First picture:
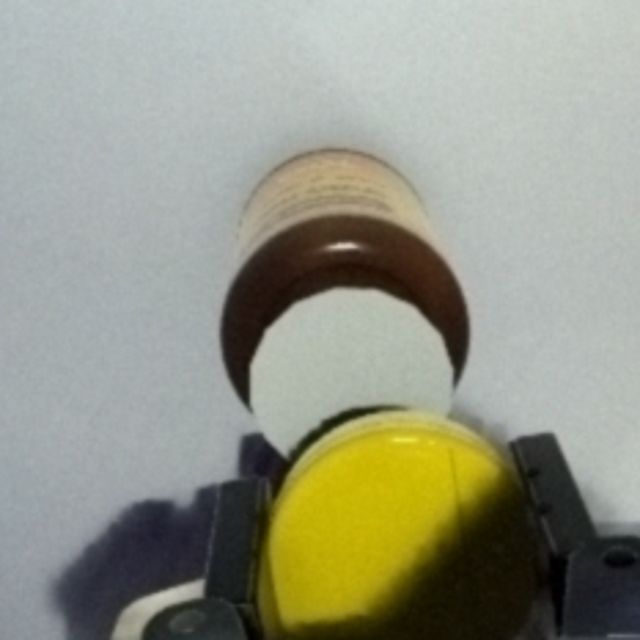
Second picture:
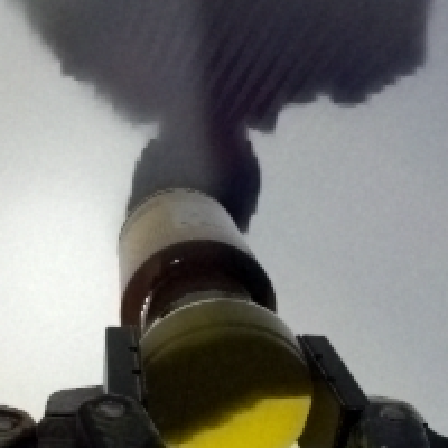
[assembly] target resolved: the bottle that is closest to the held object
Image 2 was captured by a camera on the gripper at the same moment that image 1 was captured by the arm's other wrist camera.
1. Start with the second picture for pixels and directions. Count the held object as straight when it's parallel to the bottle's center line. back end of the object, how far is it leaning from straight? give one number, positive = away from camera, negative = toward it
+11.1°

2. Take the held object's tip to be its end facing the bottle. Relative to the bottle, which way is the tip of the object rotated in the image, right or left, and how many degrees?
Right, 3.5 degrees

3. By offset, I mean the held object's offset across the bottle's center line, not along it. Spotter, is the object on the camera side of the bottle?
Yes

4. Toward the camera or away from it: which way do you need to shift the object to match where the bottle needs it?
Away

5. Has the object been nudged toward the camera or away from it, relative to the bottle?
Toward it
